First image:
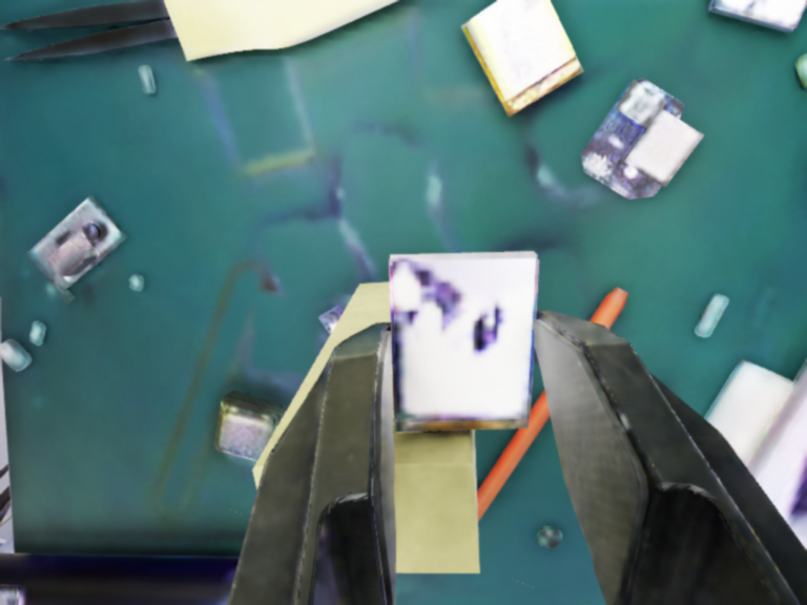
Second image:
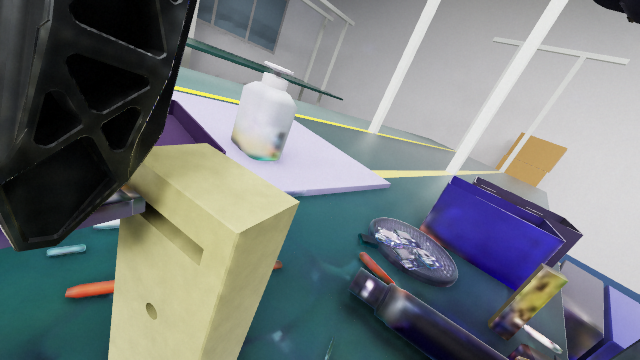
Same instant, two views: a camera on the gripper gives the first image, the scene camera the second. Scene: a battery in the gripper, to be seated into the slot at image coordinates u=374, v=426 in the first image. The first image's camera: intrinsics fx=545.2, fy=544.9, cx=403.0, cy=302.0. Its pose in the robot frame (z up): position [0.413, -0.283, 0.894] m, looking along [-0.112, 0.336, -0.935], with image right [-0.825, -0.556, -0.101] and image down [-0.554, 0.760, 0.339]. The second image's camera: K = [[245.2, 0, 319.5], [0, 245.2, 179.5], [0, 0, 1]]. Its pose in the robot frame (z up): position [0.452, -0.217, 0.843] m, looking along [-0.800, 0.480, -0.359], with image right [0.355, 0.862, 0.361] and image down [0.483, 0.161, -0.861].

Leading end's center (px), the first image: (460, 425)
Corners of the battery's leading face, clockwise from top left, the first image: (394, 421), (524, 418), (529, 429), (394, 433)
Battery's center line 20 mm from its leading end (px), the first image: (461, 335)
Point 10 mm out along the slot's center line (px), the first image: (369, 385)
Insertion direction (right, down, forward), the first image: [0.10, 0.94, 0.33]
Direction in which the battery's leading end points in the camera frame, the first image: [0.02, 0.95, 0.32]
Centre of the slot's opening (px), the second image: (165, 227)
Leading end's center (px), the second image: (120, 185)
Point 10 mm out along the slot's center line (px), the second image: (123, 242)
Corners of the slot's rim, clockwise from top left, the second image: (135, 192), (203, 249), (199, 266), (133, 209)
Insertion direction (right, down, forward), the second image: [0.44, -0.18, 0.88]
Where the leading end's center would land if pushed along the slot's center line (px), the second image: (126, 183)
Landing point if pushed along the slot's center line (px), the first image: (461, 432)
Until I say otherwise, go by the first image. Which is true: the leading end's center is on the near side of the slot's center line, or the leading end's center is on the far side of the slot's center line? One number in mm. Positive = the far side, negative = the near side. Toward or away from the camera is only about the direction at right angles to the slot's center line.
-5.8
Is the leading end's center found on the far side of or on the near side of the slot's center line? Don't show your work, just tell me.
Near side
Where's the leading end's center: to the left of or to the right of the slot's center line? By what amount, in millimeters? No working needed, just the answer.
18.2 mm right
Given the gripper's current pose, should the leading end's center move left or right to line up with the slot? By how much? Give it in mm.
18.2 mm left
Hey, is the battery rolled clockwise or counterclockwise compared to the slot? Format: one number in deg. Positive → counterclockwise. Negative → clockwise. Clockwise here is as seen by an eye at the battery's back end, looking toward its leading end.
7
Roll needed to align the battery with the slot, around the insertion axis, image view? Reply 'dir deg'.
cw 7
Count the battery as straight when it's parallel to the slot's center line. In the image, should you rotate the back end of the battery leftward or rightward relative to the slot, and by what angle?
Leftward, 4°
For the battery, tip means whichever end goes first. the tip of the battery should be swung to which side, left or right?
right
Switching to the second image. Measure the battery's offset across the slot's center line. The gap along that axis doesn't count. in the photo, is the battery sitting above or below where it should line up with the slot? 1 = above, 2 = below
1
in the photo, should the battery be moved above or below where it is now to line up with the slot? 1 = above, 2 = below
2
